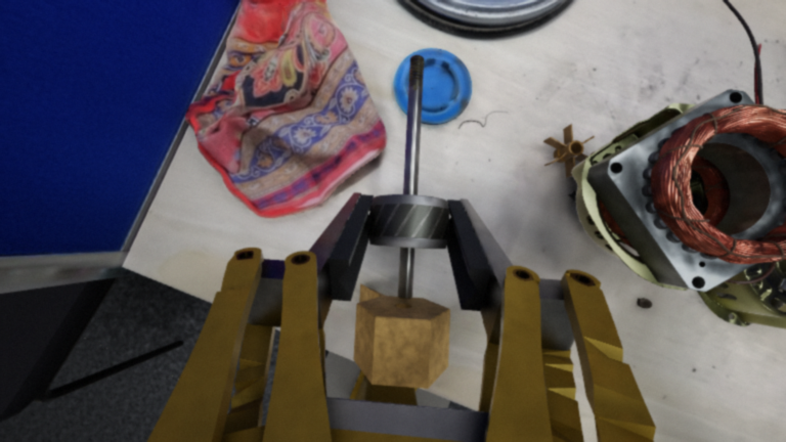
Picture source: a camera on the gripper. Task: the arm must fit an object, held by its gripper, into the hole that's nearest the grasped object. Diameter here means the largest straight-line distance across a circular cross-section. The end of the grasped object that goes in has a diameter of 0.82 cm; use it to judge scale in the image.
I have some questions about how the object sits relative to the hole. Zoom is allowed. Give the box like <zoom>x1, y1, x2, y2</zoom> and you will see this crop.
<zoom>340, 230, 450, 340</zoom>
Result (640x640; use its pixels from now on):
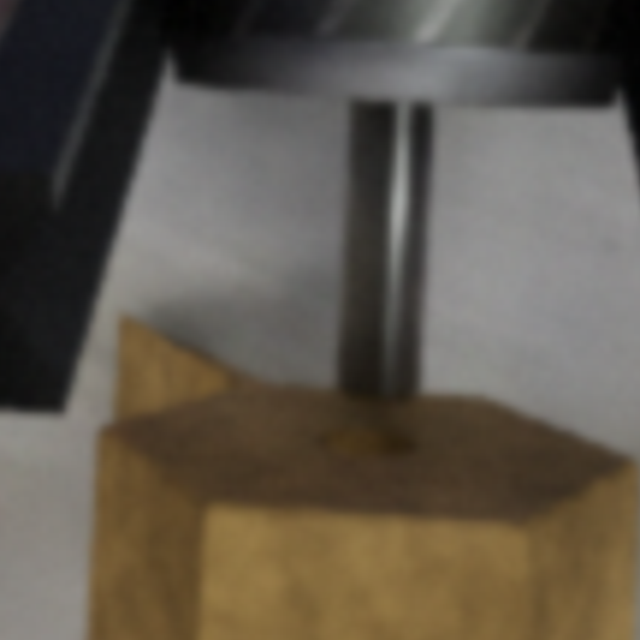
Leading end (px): [377, 394]
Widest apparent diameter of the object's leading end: 86 px
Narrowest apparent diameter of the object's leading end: 20 px
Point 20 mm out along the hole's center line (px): [377, 220]
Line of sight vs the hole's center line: 76°
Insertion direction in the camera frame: [-0.05, 1.00, -0.06]
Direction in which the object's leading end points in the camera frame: [-0.05, 1.00, -0.06]
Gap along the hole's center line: 2.9 mm
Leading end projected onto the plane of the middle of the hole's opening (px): [376, 425]
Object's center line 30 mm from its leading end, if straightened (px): [392, 78]
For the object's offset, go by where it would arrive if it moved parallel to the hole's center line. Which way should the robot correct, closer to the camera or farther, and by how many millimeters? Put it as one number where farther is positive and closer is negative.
-6.4 mm
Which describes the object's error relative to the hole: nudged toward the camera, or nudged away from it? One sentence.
It's nudged away from the camera.
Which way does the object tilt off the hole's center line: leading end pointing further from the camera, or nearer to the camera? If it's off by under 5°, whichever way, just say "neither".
neither
